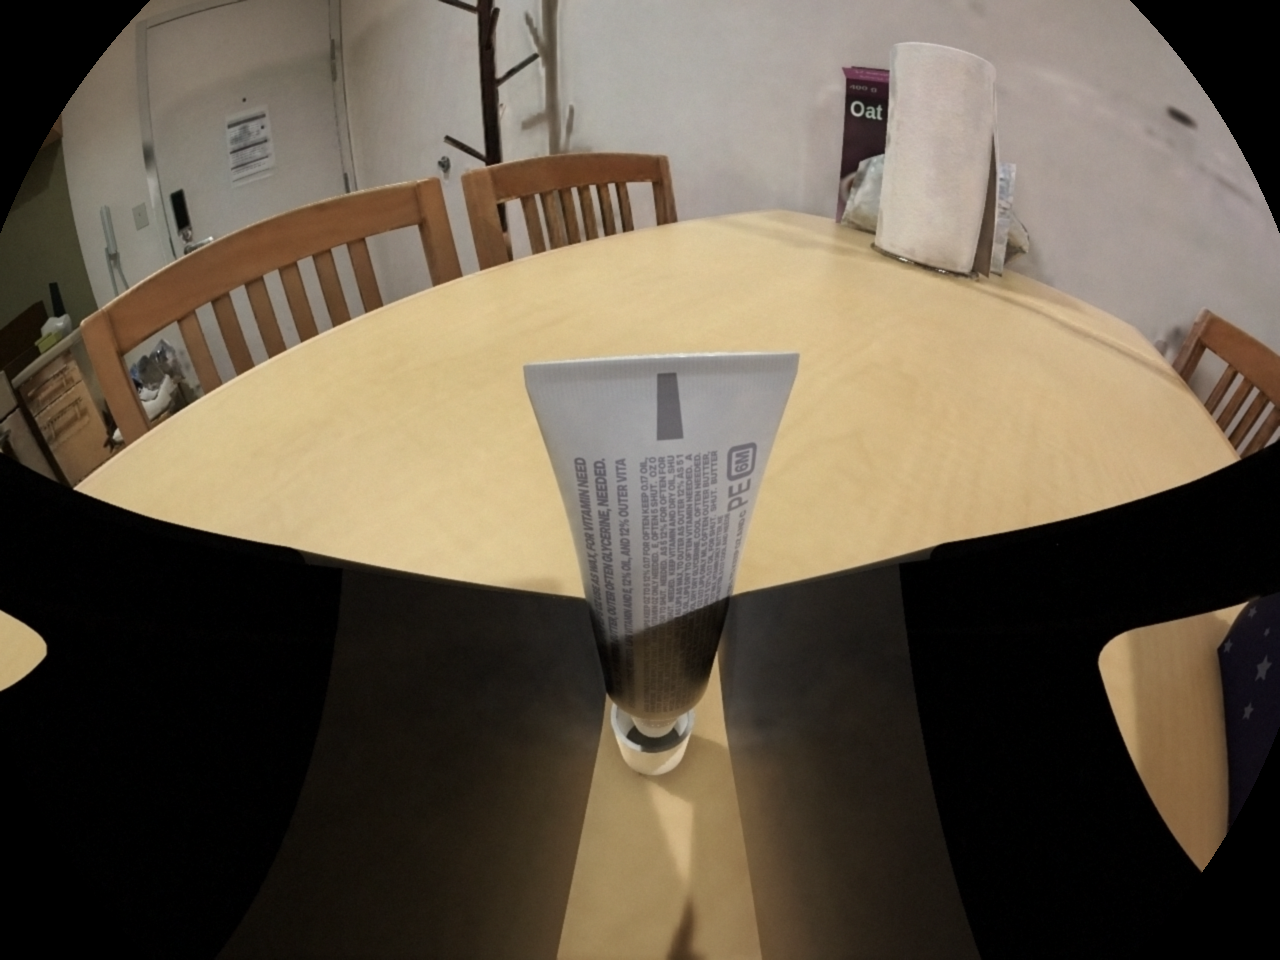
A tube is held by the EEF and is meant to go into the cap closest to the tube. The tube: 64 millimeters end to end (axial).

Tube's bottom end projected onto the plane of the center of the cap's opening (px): [654, 724]

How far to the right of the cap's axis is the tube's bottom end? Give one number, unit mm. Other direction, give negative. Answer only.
0.4
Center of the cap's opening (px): [652, 714]

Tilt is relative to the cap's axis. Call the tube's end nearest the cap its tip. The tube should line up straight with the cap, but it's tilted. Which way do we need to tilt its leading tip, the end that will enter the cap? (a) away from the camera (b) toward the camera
a

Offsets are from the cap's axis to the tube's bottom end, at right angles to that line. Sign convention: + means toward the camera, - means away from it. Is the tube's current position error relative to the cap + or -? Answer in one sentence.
The error is +.

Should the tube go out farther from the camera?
Yes
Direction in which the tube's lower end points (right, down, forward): [0.00, 0.83, 0.56]

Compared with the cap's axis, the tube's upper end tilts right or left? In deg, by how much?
0.6° right
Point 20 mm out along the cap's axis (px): [653, 663]
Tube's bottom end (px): [654, 721]
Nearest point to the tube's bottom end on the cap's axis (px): [652, 712]
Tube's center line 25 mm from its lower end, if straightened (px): [656, 654]
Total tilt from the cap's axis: 5.3°
